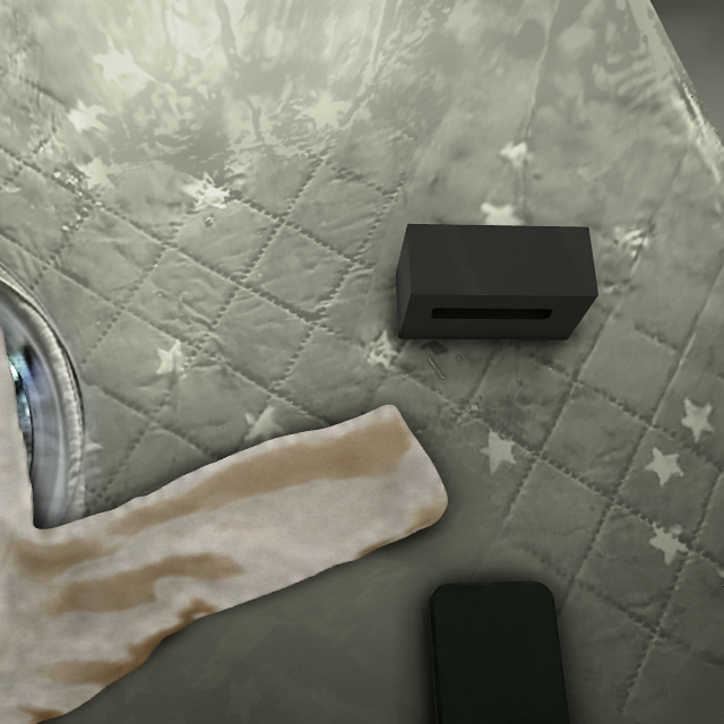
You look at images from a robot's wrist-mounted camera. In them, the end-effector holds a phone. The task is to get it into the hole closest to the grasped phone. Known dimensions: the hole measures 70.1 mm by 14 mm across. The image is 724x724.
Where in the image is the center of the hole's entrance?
(491,313)
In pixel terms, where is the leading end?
(489,583)
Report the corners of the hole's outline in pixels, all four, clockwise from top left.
(432,307), (554,309), (547,319), (428,318)
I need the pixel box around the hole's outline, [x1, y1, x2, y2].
[428, 307, 554, 319]
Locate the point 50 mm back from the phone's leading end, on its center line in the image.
(498,681)
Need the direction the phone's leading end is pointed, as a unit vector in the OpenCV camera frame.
[-0.04, -0.91, 0.41]
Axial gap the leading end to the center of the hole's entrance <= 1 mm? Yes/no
No
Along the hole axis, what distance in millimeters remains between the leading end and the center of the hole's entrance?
148.1 mm
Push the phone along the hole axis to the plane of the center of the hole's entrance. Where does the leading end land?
(468,331)
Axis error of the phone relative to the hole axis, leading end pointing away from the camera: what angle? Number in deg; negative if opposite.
1.2
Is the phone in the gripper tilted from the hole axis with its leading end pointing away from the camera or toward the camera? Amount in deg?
Away, 1.2°
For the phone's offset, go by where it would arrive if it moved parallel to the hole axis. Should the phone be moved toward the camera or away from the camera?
toward the camera
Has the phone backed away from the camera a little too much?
Yes
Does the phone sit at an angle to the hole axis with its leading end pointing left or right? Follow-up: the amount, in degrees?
Left, 1.0°
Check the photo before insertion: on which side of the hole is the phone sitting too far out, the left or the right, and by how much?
The left, 13.7 mm
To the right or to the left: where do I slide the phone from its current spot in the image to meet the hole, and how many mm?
To the right, 13.7 mm
